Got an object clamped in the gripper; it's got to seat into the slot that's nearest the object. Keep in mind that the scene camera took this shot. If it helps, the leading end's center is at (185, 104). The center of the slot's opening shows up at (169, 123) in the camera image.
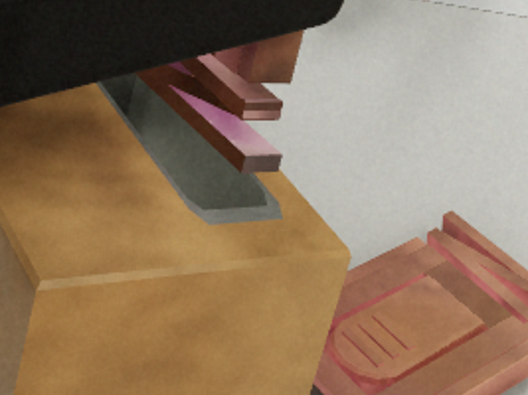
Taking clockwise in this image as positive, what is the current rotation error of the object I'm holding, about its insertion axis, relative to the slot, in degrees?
-2°
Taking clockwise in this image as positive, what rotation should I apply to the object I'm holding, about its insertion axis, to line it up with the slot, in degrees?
+2°
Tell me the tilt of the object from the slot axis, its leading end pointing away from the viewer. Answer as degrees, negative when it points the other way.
-5
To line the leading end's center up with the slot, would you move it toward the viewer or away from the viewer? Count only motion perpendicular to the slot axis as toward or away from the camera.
Away
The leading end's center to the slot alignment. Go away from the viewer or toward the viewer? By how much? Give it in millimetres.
11.1 mm away
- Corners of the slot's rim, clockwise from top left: (77, 51), (148, 53), (275, 205), (196, 210)
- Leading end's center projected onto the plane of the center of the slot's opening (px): (169, 171)
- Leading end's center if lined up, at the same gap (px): (185, 60)
